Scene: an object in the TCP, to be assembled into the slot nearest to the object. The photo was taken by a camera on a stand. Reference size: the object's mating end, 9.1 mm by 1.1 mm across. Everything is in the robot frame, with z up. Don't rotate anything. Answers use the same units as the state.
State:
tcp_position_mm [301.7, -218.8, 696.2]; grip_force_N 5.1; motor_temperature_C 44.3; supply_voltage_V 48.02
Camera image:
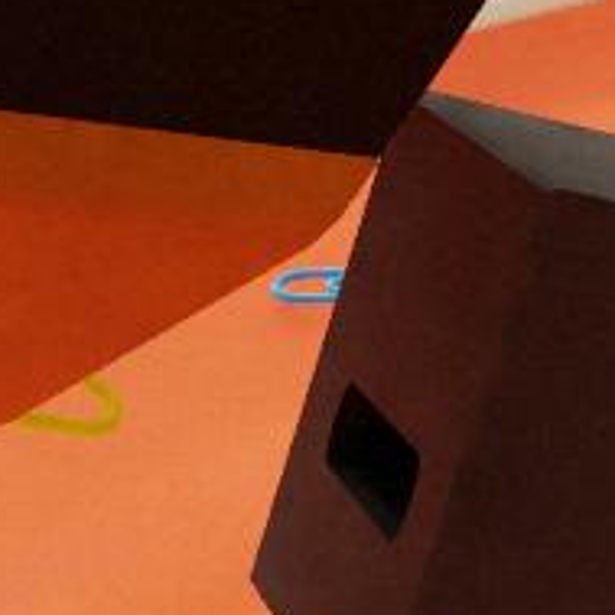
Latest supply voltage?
48.02 V
